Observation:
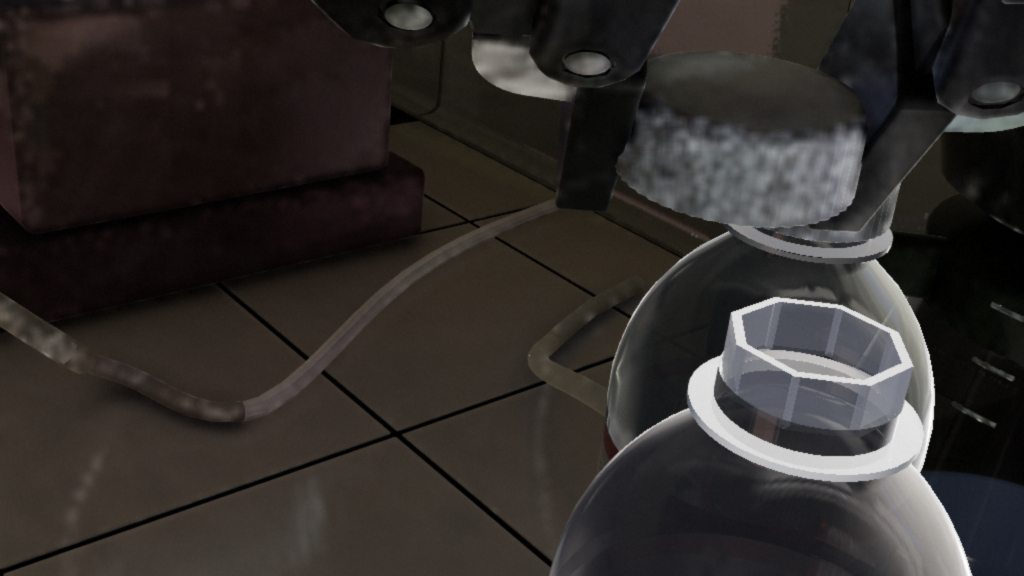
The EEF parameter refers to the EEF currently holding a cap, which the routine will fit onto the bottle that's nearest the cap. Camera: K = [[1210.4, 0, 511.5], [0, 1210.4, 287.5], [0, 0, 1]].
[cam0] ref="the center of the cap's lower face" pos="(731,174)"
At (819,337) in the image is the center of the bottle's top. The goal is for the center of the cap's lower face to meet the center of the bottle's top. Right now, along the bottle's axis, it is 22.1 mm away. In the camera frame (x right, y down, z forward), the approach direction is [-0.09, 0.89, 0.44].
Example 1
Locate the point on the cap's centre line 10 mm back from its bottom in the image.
(746,98)

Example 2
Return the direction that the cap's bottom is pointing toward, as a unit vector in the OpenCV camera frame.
[-0.08, 0.87, 0.49]

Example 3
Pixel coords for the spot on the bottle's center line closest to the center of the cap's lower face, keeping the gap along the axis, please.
(855,183)

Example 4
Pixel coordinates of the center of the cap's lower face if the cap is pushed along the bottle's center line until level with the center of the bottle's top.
(703,330)

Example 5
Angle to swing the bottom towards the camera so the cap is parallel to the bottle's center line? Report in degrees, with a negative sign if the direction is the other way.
3

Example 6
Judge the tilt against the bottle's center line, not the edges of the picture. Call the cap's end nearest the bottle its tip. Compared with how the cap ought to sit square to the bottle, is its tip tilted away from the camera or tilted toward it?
Away from the camera

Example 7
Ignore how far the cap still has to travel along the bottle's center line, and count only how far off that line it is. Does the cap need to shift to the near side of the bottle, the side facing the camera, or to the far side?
far

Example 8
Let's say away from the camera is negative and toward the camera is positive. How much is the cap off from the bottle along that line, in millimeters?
+5 mm
